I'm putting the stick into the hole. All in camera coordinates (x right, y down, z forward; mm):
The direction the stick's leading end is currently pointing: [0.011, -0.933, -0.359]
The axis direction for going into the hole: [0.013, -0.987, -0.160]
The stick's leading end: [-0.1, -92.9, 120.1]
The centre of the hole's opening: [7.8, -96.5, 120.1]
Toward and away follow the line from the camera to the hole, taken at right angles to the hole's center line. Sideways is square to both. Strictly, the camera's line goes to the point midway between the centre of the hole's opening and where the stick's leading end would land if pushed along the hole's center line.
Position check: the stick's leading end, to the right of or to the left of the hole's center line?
left
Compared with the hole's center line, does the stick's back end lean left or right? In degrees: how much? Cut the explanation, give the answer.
0 deg
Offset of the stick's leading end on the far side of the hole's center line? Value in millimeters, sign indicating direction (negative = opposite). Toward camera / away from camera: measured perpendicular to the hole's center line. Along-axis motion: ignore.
-0.7
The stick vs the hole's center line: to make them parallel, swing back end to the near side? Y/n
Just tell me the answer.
yes
